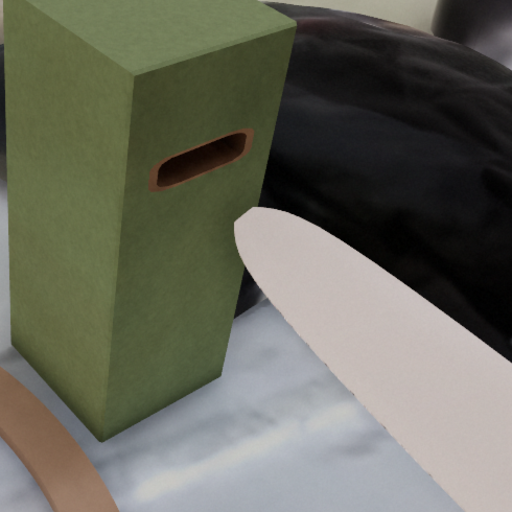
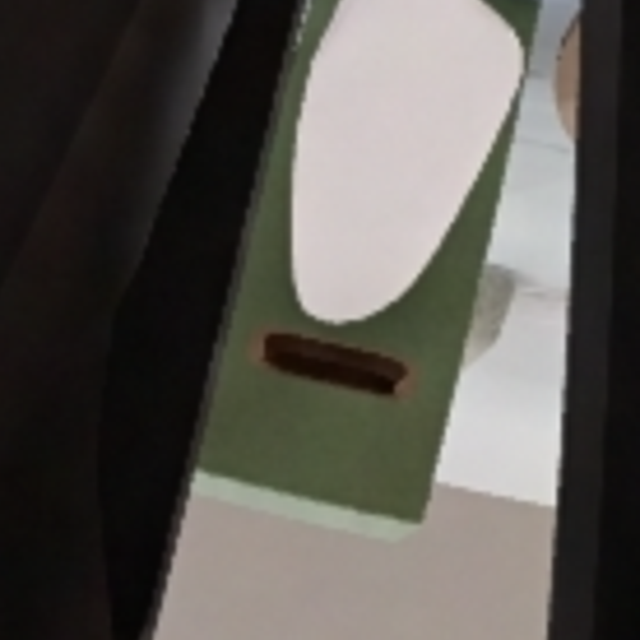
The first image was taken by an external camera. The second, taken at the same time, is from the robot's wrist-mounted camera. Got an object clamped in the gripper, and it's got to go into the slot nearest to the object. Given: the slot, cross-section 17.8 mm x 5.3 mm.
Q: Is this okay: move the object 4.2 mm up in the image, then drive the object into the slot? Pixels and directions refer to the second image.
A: No. That move goes the wrong way. Tilt the object's rear end 6.5° down in the image, pivoting on its leading end. Turn it 24.8° clockwise, as seen from its rear end. Move the object 4.2 mm down in the image. Then push it straight in.
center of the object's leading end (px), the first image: [244, 215]
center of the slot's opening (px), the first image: [202, 159]
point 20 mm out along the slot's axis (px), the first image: [297, 227]
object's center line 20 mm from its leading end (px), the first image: [341, 301]
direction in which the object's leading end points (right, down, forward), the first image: [-0.61, -0.64, 0.47]
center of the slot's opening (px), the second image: [333, 363]
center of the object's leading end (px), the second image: [347, 317]
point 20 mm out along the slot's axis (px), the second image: [345, 334]
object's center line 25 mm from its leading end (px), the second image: [367, 246]
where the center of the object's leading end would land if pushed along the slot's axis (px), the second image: [341, 332]
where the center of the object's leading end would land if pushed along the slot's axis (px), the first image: [199, 182]
